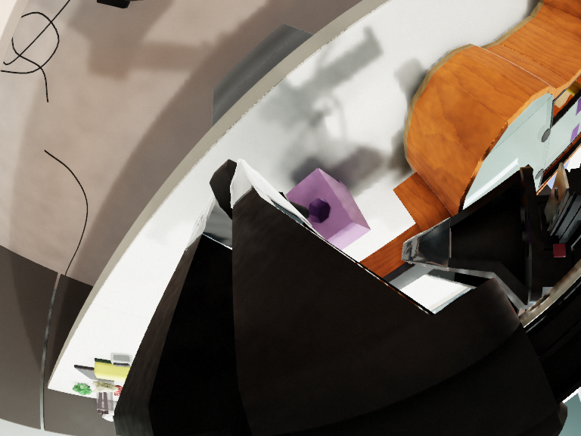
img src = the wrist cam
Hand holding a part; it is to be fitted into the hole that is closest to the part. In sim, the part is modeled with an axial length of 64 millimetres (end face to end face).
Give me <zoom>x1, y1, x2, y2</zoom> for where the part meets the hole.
<zoom>270, 160, 370, 260</zoom>
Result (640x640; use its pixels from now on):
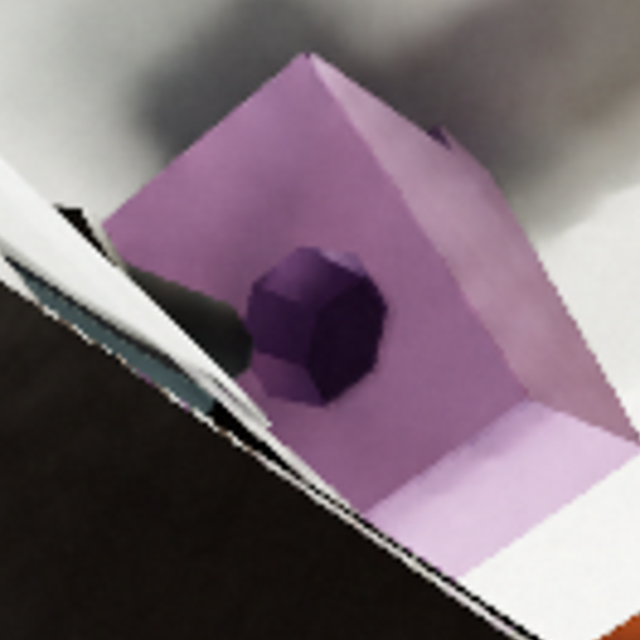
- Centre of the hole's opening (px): (311, 325)
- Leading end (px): (226, 352)
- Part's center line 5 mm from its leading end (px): (201, 344)
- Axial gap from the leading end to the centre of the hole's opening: 2.1 mm
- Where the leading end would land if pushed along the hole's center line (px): (239, 356)
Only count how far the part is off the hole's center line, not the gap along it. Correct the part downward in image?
No
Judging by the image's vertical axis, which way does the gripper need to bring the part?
Up
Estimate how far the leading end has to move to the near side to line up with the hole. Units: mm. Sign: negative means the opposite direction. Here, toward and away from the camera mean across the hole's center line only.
5.4
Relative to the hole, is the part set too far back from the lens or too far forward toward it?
Too far back from the lens, 5.4 mm.
